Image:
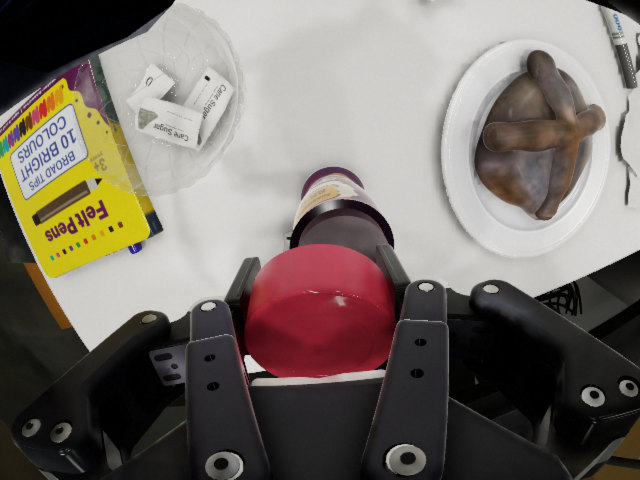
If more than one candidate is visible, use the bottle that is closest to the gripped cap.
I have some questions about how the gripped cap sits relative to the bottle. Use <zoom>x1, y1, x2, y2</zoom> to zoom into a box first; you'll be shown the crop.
<zoom>200, 130, 440, 370</zoom>
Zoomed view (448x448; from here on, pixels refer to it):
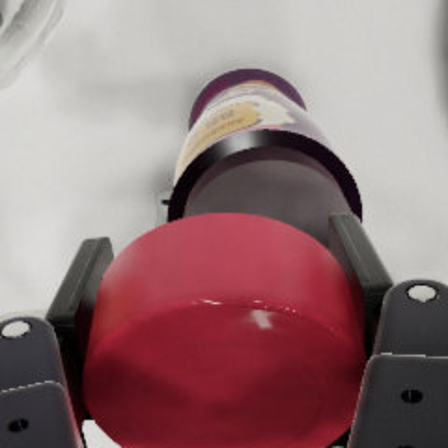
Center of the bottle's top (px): [269, 244]
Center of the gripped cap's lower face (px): [224, 316]
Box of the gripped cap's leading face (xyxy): [96, 211, 350, 395]
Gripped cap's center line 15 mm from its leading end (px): [225, 375]
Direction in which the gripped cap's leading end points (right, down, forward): [-0.02, -0.55, 0.83]
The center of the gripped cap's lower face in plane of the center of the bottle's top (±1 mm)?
No
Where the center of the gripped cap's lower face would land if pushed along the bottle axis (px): [223, 248]
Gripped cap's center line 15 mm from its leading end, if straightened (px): [224, 363]
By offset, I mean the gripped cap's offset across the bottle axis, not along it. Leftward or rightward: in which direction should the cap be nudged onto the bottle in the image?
Rightward
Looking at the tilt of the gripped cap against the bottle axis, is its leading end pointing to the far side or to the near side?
Near side
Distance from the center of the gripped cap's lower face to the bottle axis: 11 mm
